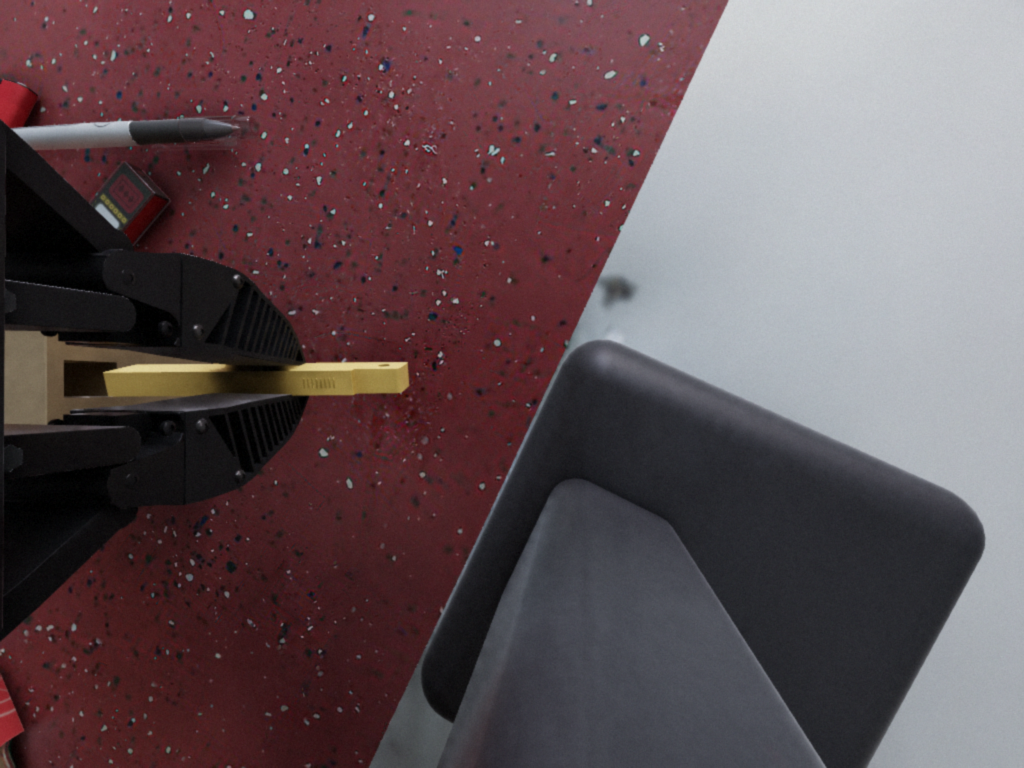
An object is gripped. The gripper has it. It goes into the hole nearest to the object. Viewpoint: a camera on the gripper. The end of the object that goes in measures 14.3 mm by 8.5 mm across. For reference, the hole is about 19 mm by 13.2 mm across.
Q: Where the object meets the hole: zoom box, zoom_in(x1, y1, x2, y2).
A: zoom_in(0, 240, 310, 550)
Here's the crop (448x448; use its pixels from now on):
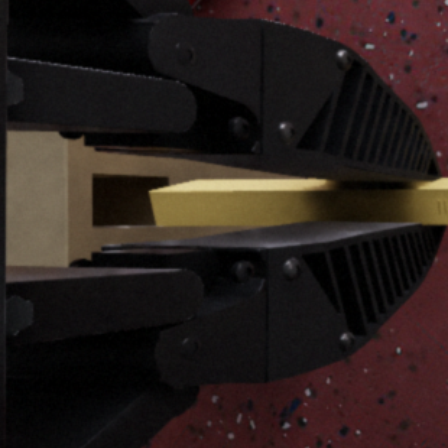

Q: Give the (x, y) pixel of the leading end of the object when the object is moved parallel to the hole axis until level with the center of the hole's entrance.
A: (125, 202)

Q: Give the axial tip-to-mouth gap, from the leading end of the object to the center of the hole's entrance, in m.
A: 0.014

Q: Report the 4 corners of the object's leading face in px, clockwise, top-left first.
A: (146, 191), (196, 180), (202, 212), (153, 226)

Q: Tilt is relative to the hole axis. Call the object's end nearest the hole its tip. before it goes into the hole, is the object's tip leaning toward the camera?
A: yes

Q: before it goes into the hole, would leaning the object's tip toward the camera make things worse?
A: yes

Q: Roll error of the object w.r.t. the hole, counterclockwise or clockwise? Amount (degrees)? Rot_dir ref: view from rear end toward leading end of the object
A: 13 deg counterclockwise

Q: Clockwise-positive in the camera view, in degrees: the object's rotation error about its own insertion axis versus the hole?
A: -13°

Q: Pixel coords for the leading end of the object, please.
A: (175, 202)

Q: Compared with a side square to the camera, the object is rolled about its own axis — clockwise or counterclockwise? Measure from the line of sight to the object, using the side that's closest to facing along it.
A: counterclockwise

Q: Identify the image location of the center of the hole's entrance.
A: (132, 201)

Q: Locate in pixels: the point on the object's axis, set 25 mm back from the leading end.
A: (272, 201)

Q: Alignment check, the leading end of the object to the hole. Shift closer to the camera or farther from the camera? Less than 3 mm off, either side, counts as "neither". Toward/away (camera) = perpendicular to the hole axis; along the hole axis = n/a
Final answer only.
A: neither

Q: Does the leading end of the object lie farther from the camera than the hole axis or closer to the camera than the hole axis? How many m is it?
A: 0.002 m closer

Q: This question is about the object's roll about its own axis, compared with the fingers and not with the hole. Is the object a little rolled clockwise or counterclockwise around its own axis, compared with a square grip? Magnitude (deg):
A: 13 deg counterclockwise

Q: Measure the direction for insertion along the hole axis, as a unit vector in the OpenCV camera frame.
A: [-0.99, 0.00, 0.14]

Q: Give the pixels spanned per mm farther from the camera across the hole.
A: 4.0
